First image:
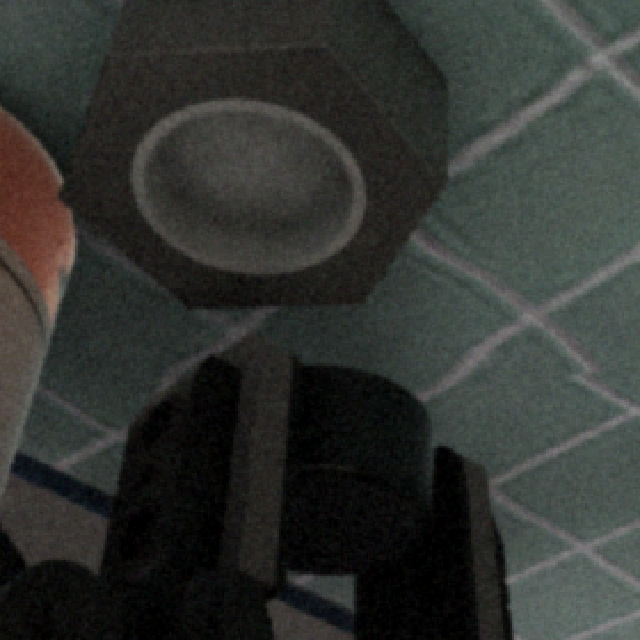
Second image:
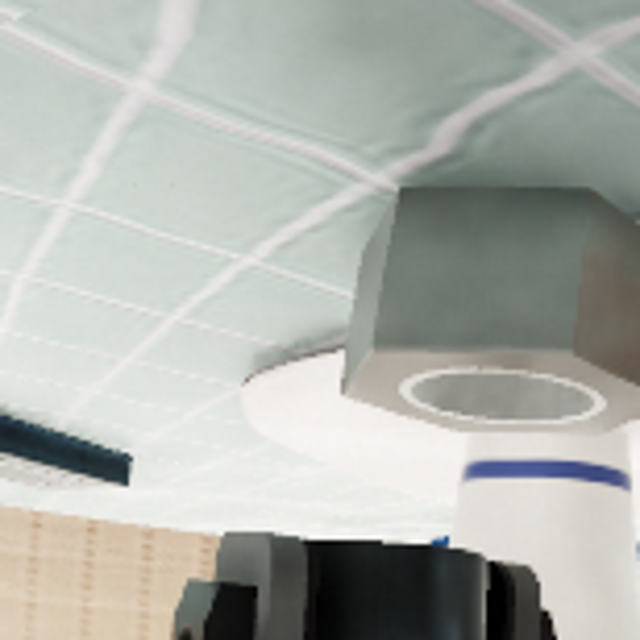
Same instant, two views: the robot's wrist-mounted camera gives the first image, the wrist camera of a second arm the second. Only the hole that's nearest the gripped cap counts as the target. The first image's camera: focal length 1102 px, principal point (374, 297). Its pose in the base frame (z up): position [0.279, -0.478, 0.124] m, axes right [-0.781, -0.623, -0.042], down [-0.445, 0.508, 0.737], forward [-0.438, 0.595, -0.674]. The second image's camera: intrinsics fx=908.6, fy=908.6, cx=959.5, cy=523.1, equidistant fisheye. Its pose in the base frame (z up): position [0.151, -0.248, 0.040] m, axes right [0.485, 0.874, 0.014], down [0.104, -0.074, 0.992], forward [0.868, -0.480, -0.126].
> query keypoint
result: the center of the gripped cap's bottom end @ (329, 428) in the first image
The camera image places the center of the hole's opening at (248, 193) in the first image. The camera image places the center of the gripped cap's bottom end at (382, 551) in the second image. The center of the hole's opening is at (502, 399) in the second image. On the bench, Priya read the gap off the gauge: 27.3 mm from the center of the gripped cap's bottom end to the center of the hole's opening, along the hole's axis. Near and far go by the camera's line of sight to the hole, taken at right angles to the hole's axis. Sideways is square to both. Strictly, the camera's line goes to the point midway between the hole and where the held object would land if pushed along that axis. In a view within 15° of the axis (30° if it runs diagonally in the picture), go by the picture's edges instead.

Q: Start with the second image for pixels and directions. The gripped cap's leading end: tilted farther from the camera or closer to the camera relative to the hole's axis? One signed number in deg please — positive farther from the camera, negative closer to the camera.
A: 0

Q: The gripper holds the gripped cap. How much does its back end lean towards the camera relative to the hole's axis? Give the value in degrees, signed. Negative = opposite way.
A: 0

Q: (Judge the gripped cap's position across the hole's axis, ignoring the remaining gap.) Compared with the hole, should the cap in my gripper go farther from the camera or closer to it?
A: It should go farther from the camera.

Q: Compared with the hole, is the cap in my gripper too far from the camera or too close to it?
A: It's too close to the camera.
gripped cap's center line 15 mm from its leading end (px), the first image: (321, 518)
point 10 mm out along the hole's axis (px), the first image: (240, 240)
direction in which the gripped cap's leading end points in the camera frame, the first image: [0.05, -0.74, 0.67]
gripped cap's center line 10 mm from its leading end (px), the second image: (380, 625)
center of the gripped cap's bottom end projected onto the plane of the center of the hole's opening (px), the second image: (399, 357)
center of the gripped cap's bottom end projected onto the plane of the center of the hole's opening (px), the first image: (341, 292)
